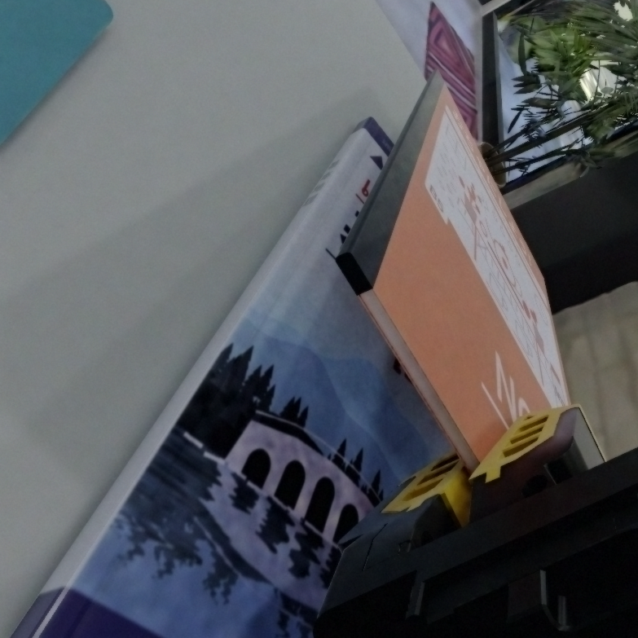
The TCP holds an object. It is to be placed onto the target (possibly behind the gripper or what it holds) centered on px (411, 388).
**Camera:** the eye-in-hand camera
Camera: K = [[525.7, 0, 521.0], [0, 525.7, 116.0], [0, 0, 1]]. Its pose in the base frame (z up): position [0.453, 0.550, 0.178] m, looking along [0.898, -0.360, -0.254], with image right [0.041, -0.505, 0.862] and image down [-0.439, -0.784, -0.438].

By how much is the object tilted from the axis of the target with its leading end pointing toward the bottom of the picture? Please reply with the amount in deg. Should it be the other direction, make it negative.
2
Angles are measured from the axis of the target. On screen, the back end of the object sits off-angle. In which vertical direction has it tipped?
Up
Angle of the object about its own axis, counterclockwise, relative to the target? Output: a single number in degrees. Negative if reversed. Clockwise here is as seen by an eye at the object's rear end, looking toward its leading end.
-8
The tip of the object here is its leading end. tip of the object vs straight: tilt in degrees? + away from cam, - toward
-13°
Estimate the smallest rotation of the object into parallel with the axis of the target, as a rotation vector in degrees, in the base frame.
[-7, -11, 0]
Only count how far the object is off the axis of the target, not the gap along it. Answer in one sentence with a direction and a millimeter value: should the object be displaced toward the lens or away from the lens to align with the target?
It should be displaced 16.1 mm toward the lens.
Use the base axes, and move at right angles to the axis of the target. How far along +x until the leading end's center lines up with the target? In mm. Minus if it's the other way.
-34.8
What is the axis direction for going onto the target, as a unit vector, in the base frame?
[0.00, 0.00, -1.00]
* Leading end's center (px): (493,275)
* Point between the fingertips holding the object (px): (518,441)
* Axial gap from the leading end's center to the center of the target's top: 52.3 mm
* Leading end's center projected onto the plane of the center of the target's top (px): (408,310)
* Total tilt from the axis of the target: 13°
